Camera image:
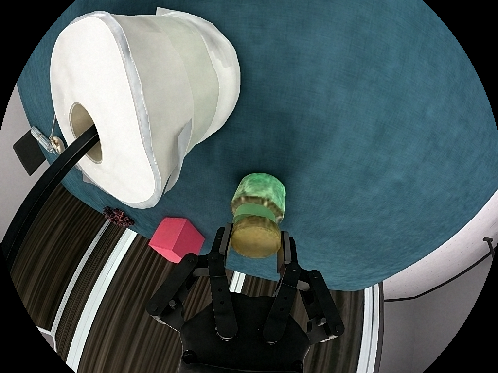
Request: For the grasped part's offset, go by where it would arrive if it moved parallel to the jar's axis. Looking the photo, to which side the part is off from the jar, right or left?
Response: Right

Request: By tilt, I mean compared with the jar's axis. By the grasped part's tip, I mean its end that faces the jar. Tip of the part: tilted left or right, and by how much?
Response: Left by 7°

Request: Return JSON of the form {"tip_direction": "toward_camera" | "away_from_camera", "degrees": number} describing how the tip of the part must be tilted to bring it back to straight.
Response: {"tip_direction": "toward_camera", "degrees": 13}
